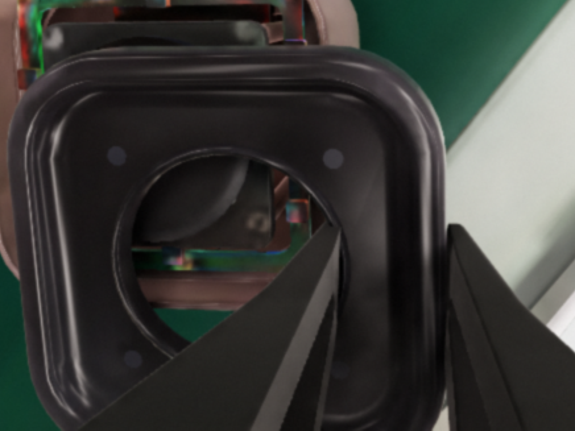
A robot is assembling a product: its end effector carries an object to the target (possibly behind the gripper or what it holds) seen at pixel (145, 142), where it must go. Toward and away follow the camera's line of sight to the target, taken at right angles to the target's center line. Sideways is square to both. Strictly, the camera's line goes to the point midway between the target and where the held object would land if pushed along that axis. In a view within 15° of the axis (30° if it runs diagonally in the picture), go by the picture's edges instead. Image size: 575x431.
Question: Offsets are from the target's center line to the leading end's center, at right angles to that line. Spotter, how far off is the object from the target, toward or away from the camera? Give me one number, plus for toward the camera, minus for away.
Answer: +2.7 mm

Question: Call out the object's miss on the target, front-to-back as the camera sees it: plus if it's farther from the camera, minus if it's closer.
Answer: -2.7 mm

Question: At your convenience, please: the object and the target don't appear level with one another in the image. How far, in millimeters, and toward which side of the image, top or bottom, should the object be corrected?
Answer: Toward the top, 31.3 mm

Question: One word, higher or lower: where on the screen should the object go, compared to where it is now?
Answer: higher
